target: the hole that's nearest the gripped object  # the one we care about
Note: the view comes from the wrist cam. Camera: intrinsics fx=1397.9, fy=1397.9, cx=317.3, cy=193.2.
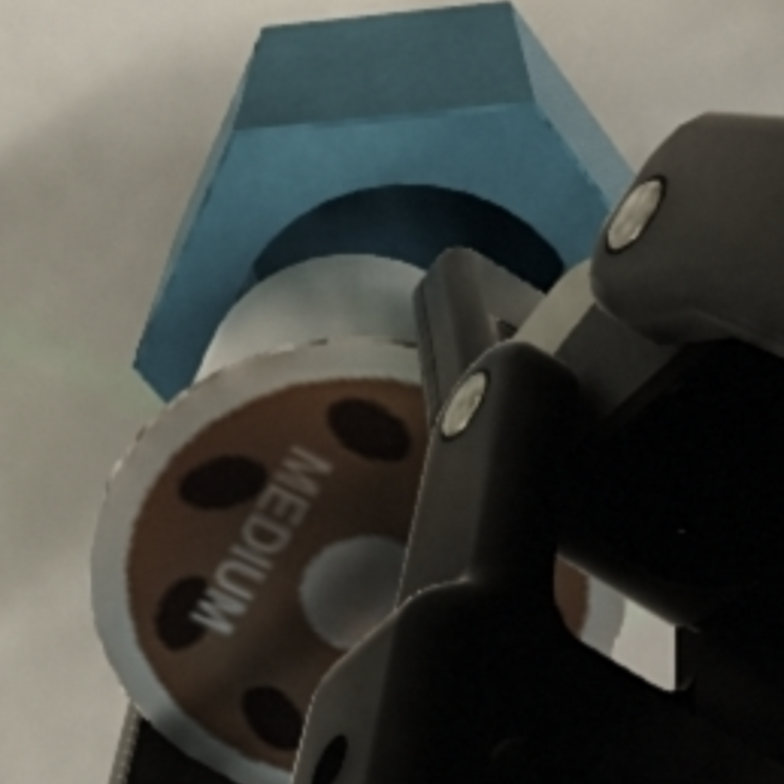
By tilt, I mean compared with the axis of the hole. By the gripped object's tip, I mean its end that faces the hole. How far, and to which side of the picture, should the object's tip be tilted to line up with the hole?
2° to the right

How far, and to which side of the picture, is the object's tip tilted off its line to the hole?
2° to the left

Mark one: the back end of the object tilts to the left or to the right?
right

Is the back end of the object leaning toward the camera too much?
Yes

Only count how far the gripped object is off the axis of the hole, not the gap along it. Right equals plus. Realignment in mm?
7 mm

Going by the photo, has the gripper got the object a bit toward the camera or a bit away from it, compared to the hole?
A bit away from the camera, 4 mm.
